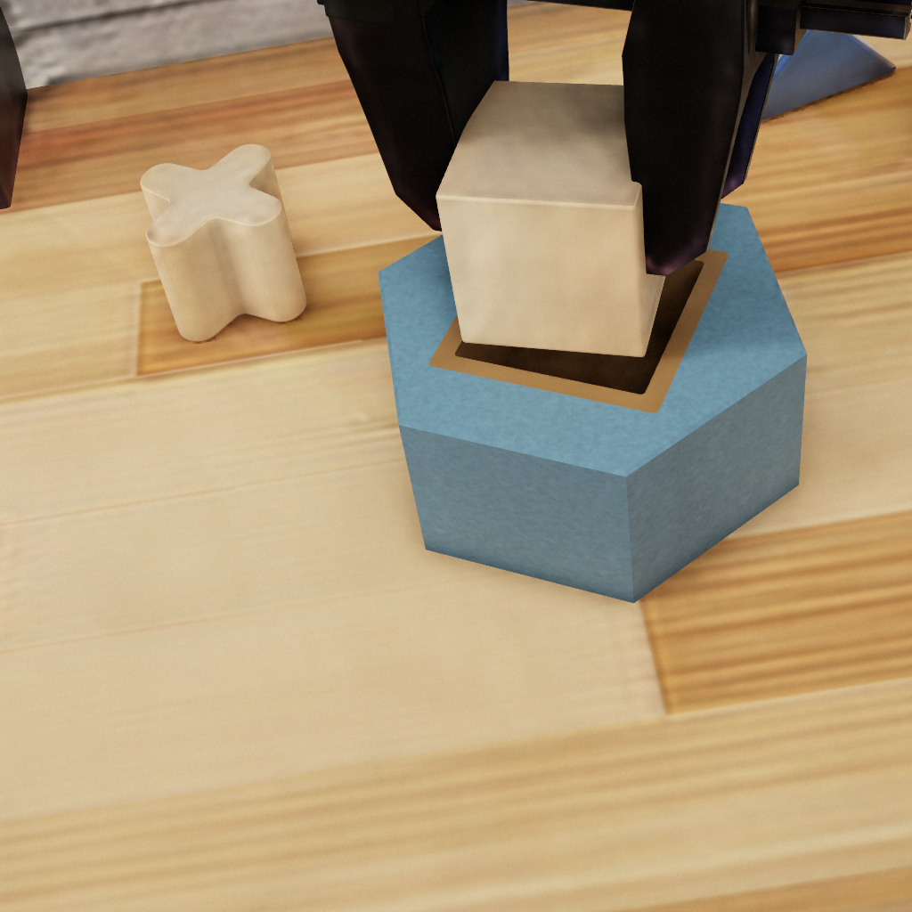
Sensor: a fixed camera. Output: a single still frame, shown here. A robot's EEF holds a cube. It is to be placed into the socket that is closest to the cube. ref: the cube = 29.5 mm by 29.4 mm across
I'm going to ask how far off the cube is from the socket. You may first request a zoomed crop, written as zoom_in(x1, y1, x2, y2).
zoom_in(280, 80, 760, 560)
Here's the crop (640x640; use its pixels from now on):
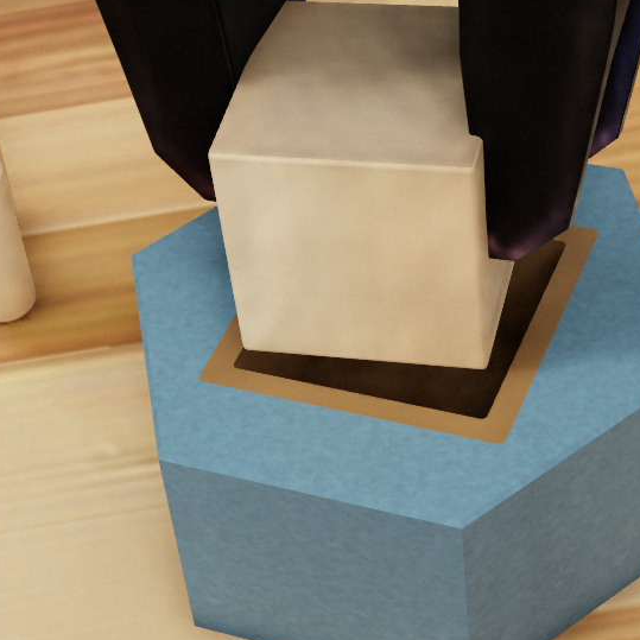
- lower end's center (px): [389, 279]
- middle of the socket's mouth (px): [402, 303]
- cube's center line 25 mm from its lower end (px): [370, 112]
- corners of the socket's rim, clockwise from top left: [327, 200], [567, 242], [485, 420], [231, 367]
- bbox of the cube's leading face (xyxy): [242, 194, 529, 372]
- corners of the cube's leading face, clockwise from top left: [301, 194], [529, 208], [487, 372], [242, 352]
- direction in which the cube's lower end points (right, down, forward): [0.14, 0.67, 0.73]
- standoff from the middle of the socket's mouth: 0.0 cm
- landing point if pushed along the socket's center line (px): [389, 281]
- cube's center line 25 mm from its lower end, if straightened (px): [374, 112]

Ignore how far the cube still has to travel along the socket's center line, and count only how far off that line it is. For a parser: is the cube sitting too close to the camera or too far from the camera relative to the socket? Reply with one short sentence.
It is too far from the camera.

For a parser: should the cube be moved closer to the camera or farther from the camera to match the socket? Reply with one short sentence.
It should be moved closer to the camera.

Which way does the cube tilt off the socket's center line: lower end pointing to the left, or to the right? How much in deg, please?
right, 0.9°

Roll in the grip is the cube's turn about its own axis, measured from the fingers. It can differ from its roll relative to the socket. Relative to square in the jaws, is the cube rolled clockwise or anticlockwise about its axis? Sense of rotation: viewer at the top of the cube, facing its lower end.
anticlockwise

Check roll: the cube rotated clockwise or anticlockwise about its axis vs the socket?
anticlockwise

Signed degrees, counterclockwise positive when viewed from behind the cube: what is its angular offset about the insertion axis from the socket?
+8.0

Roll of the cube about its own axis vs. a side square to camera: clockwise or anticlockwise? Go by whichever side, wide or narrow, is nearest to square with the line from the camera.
clockwise
